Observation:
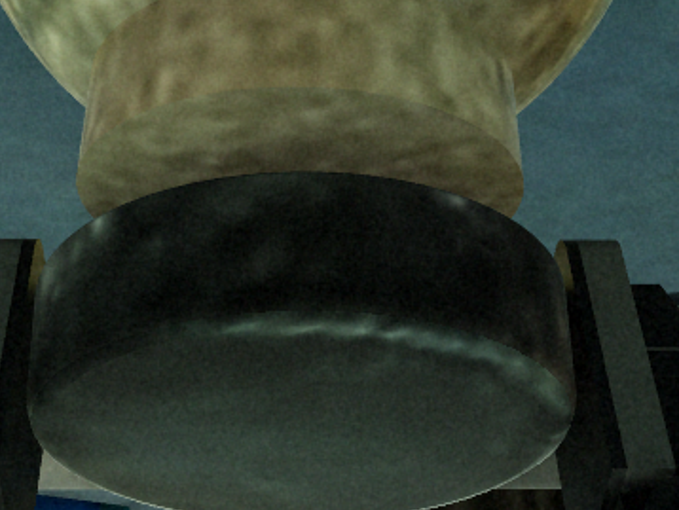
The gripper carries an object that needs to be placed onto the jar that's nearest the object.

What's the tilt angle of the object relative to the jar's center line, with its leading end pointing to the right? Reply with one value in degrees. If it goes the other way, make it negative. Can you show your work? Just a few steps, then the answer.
Leading end at [300, 312]
10 mm back along its center line: [300, 386]
If it were straight, that would be at [299, 389]
The difference has a component of 1.8 px to the right
At about 8.28 px/mm, that's 1.8 / 8.28 = 0.2 mm
Its tail end leans asin(0.2 / 10) = 1° that way, so its leading end points to the left
Answer: -1
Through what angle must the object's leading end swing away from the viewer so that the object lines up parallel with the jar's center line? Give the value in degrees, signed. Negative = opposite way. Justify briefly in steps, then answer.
Leading end at [300, 312]
10 mm back along its center line: [300, 386]
If it were straight, that would be at [299, 389]
The difference has a component of 2.9 px toward the viewer
At about 2.5 px/mm, that's 2.9 / 2.5 = 1.2 mm
Its tail end leans asin(1.2 / 10) = 7° that way, so its leading end points away from the viewer
Answer: -7
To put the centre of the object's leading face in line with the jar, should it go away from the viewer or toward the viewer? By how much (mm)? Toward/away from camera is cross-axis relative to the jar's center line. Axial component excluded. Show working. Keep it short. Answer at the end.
Leading end at [300, 312], jar at [300, 197]
Gap along the axis ≈ 12.3 mm
Pushed straight on, it lands at [301, 221]
Its miss has a component of 24.2 px away from the viewer
Scale that way ≈ 3.38 px/mm
Offset = 24.2 / 3.38 = 7.2 mm
Answer: 7.2 mm toward
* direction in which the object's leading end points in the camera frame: [-0.01, -0.89, 0.46]
